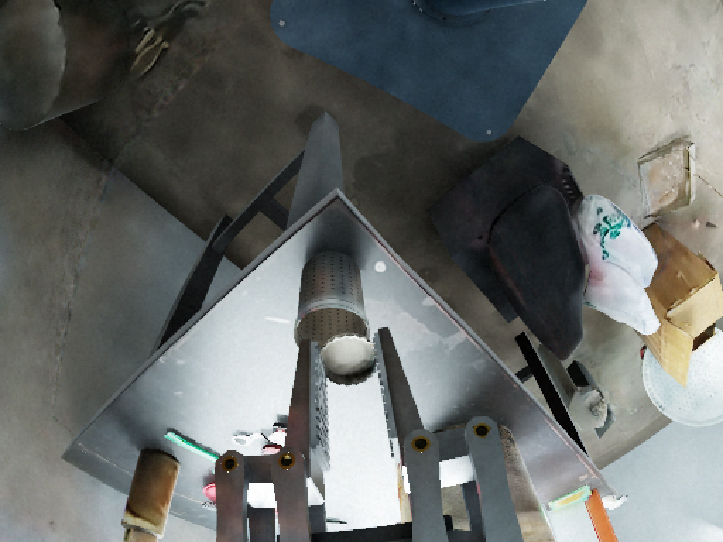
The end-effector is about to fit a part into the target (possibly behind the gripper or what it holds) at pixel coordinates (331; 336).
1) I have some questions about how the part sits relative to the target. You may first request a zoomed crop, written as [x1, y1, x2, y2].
[250, 240, 440, 430]
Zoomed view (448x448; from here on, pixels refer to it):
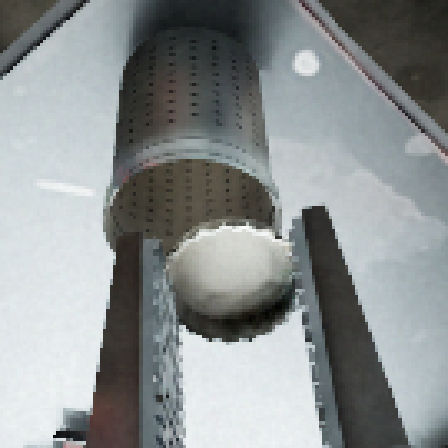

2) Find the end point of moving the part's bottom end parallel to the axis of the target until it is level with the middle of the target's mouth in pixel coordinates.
x=228, y=218

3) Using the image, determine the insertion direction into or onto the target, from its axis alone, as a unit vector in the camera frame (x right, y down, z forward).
[-0.07, -0.55, 0.83]

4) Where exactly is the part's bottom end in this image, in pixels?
x=231, y=268

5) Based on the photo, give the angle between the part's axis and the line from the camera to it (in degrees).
38 deg

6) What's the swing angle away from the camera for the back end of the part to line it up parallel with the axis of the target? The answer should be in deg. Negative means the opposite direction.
8

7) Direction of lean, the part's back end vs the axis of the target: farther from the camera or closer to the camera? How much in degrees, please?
Closer, 8 deg

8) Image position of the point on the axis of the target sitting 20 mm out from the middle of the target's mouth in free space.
x=193, y=297

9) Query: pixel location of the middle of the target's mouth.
x=192, y=226

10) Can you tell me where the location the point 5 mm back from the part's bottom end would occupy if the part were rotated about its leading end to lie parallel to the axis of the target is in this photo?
x=232, y=286

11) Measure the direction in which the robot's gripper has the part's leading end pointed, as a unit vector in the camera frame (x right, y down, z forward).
[-0.07, -0.42, 0.90]

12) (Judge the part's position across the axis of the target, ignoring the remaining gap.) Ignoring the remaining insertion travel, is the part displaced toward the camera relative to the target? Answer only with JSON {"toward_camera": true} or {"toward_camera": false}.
{"toward_camera": true}

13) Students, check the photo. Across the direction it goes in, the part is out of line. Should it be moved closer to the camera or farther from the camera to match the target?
Farther

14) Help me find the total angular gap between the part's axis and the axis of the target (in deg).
8 deg
